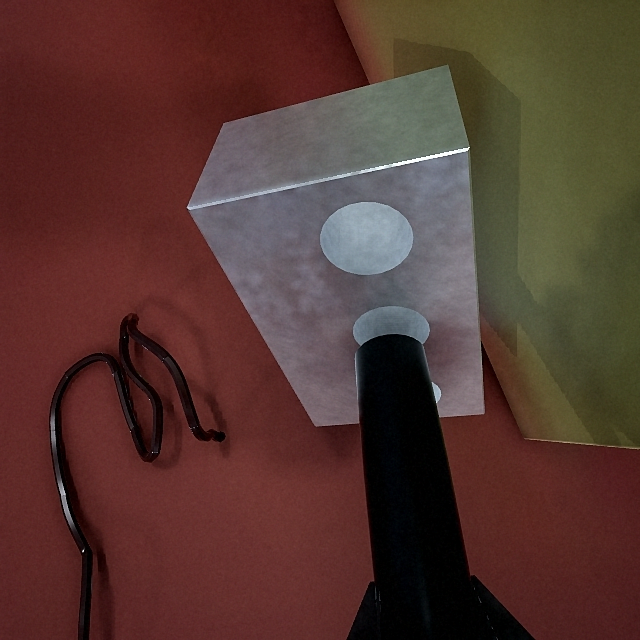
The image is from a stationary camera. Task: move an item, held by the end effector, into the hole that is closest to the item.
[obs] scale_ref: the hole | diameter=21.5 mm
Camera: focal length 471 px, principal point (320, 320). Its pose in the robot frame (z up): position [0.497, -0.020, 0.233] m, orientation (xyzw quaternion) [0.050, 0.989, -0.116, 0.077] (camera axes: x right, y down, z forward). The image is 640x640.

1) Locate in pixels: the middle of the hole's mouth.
(390, 332)

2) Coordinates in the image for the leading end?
(389, 352)

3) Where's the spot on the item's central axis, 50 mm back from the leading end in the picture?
(417, 544)

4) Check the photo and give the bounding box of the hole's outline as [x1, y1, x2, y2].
[352, 306, 429, 354]

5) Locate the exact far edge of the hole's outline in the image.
(391, 354)

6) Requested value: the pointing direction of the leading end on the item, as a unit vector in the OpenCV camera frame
[-0.04, -0.80, 0.60]

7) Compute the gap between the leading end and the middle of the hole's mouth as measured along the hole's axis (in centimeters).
0.50 cm

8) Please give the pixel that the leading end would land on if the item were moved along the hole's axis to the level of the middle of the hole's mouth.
(388, 338)

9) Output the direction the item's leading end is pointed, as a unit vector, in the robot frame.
[0.03, -0.92, -0.39]

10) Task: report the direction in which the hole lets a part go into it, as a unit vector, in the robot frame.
[-0.07, -0.88, -0.47]

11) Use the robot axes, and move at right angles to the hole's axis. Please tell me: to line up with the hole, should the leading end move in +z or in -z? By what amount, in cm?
+z, 0.26 cm

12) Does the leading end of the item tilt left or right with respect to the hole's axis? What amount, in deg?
left, 6°

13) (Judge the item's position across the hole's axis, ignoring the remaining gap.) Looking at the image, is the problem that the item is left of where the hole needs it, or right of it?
It's left of it.

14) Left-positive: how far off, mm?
0.7 mm

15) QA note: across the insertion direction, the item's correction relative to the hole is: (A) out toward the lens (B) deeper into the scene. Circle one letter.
A

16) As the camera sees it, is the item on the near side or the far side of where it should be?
the far side

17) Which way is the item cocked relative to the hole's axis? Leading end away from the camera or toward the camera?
toward

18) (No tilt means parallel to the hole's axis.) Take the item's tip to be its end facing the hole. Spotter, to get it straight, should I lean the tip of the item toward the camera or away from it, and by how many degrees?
Away from the camera, 5°

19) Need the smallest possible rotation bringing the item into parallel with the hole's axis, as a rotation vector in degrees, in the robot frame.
[5, 2, -5]
